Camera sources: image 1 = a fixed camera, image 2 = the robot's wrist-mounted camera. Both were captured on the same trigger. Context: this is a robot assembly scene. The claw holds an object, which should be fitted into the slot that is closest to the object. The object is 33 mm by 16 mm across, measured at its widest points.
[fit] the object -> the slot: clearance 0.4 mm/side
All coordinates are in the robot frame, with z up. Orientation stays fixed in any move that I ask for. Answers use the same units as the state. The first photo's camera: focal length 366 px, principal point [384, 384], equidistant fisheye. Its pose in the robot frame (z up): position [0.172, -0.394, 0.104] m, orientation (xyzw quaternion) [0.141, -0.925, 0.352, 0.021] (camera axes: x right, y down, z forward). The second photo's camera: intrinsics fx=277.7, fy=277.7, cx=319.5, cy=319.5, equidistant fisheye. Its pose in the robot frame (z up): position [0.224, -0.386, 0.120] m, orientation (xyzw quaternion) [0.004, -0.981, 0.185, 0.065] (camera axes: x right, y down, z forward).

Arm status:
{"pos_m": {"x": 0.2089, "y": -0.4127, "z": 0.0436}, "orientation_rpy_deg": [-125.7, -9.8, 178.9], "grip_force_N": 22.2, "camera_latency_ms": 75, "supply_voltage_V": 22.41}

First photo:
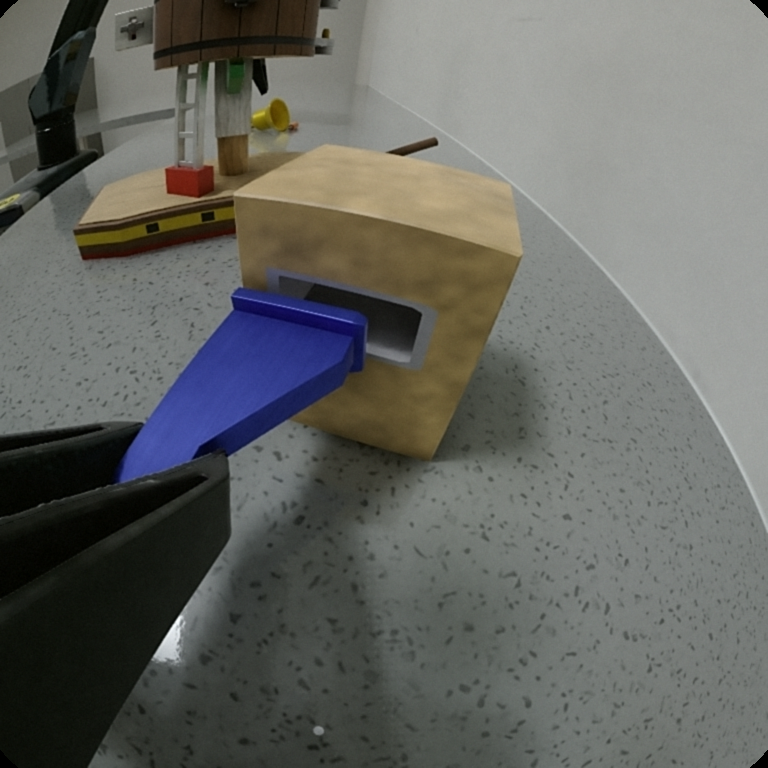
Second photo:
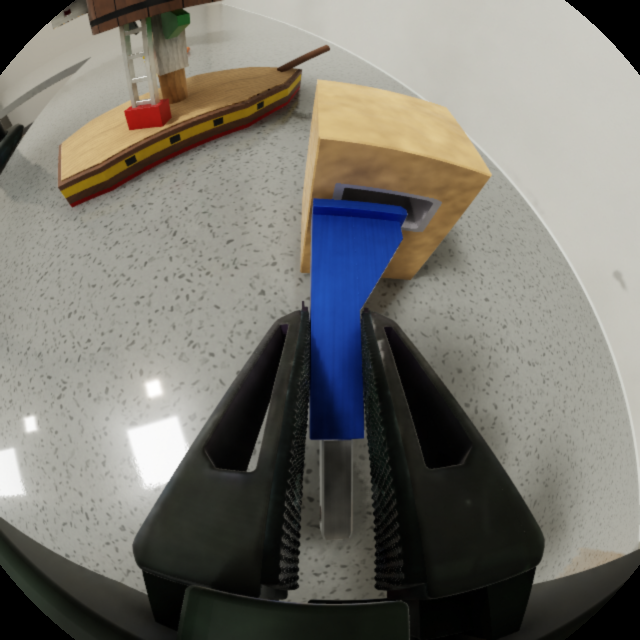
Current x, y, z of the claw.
{"x": 0.2089, "y": -0.4127, "z": 0.0436}
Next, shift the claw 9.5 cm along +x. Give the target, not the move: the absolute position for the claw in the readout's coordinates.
{"x": 0.3039, "y": -0.4127, "z": 0.0436}
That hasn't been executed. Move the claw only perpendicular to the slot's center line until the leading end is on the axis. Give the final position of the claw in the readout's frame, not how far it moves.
{"x": 0.1989, "y": -0.4127, "z": 0.0464}
